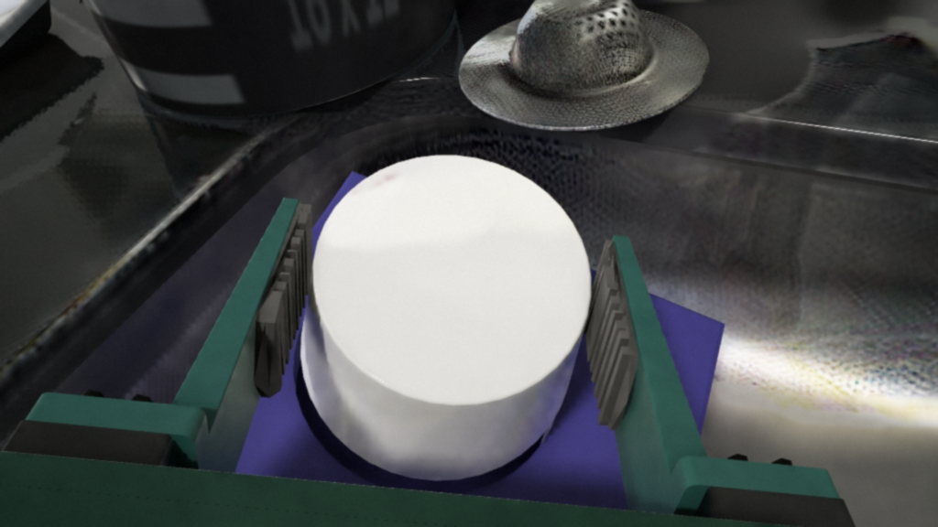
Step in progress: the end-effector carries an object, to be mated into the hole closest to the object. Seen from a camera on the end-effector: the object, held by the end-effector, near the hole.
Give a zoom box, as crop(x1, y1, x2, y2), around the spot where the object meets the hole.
crop(280, 47, 760, 527)
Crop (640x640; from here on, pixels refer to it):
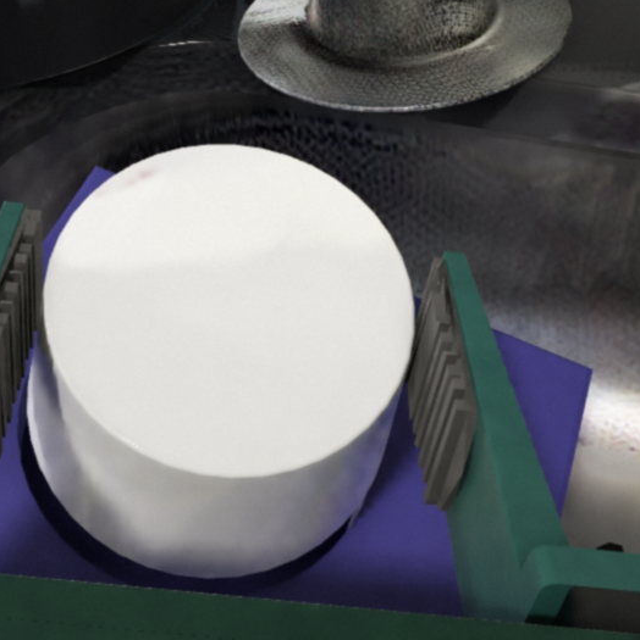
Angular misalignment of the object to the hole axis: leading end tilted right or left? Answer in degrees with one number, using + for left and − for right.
-1
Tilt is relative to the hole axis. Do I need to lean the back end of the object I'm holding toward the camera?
No.
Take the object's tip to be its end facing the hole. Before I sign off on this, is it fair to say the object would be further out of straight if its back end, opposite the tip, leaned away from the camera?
No
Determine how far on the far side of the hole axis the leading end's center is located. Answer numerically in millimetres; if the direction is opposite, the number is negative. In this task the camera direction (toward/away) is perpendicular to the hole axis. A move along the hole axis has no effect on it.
0.4
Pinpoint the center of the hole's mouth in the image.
(201,420)
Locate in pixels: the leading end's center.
(211,395)
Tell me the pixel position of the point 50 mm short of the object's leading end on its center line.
(233,295)
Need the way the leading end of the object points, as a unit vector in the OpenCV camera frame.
[-0.12, 0.46, 0.88]
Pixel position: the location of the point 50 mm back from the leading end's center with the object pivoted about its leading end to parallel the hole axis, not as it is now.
(242,267)
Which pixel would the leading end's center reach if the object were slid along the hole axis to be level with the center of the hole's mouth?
(205,419)
